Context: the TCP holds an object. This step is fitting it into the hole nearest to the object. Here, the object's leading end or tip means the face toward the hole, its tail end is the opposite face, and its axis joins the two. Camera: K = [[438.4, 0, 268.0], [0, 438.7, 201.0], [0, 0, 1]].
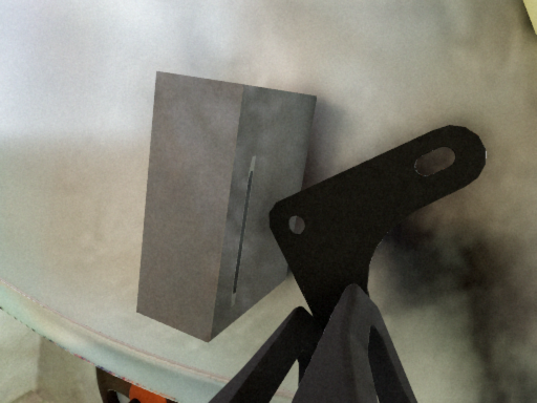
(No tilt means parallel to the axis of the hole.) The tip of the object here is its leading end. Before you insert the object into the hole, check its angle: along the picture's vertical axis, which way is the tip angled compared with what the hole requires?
Up
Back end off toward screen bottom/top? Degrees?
Toward screen bottom, 7°
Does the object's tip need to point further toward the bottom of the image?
Yes
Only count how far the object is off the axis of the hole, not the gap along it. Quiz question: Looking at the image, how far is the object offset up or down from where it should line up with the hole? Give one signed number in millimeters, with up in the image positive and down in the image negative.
+10 mm
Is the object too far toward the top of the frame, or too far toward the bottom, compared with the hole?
Too far toward the top
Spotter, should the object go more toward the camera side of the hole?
Yes
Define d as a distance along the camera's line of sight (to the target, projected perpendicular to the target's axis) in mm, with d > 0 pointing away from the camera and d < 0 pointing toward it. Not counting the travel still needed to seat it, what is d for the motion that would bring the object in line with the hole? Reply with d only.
-6
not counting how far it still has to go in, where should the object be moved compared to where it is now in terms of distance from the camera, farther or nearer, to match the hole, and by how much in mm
nearer, 6 mm
